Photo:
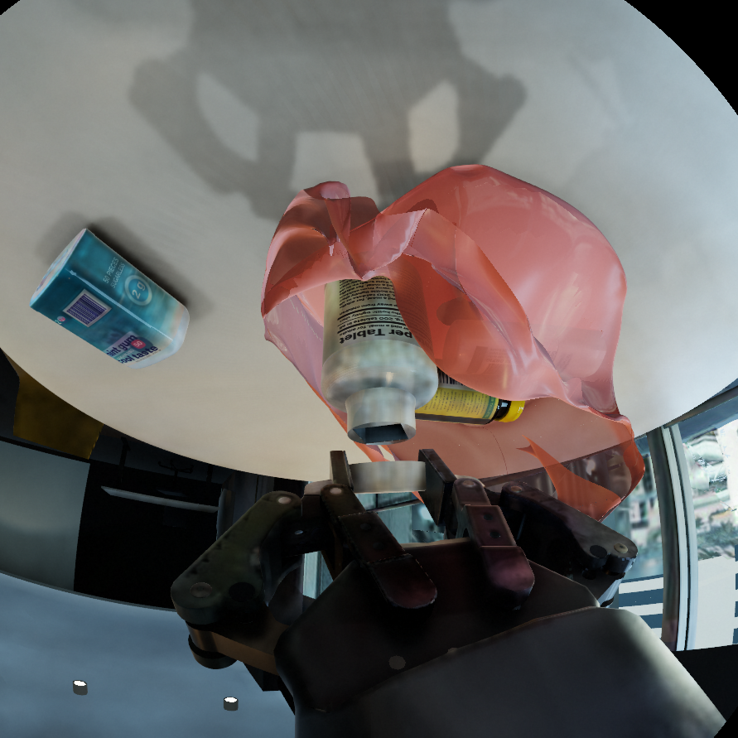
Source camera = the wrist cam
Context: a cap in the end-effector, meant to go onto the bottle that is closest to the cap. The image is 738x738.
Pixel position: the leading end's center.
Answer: (383, 465)

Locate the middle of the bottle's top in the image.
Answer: (381, 434)

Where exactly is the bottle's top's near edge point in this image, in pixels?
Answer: (381, 421)

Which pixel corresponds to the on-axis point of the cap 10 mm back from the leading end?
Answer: (384, 486)

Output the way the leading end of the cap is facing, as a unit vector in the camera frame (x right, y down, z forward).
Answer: [-0.01, -0.97, 0.24]

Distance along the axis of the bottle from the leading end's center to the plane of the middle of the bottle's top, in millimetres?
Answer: 11.0 mm

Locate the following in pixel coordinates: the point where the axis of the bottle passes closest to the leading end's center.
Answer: (382, 458)

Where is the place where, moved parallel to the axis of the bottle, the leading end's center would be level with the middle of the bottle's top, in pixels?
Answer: (383, 443)

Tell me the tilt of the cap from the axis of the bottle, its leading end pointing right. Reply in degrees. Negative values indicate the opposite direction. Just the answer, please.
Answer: -1

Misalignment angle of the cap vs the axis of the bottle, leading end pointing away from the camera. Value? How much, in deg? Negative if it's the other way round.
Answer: -10

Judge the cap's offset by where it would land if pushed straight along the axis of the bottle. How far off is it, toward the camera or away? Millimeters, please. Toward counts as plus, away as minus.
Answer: -12.8 mm

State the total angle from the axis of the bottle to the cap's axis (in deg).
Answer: 10 degrees
